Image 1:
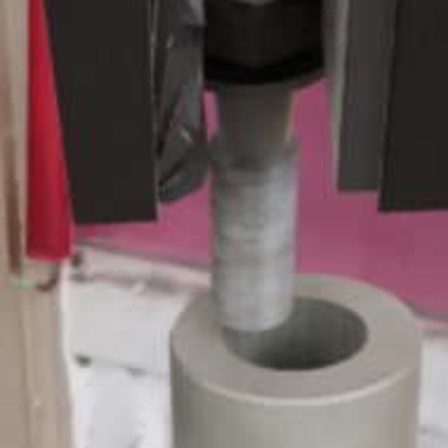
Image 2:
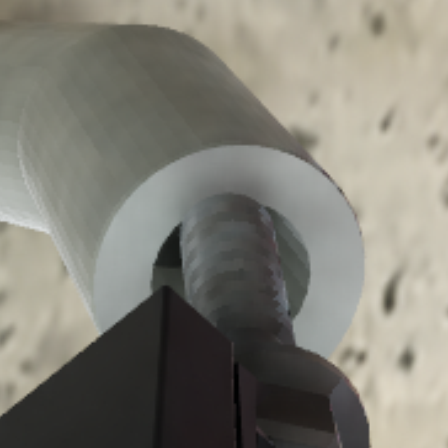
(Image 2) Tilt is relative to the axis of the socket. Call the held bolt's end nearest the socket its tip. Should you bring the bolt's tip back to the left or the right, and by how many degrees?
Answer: The left, 9.2°
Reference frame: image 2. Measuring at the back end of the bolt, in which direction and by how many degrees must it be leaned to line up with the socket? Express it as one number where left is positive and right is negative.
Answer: -9.2°
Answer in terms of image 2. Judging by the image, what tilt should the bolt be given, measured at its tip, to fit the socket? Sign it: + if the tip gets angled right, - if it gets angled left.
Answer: -9.2°
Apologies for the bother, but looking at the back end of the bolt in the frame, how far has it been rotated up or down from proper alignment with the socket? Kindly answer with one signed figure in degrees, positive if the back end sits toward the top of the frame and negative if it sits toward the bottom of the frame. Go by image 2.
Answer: -8.9°
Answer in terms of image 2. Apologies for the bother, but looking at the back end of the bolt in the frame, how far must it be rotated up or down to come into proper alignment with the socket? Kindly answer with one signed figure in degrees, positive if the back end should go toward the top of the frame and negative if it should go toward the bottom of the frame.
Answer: +8.9°
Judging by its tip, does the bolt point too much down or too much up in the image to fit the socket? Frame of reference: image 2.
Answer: up
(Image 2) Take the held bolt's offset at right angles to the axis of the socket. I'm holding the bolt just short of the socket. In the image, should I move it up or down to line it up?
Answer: down
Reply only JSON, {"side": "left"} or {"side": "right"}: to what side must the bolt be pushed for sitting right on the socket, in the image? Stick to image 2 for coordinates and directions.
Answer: {"side": "right"}
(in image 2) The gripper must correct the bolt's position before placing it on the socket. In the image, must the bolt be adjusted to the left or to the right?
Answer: To the right
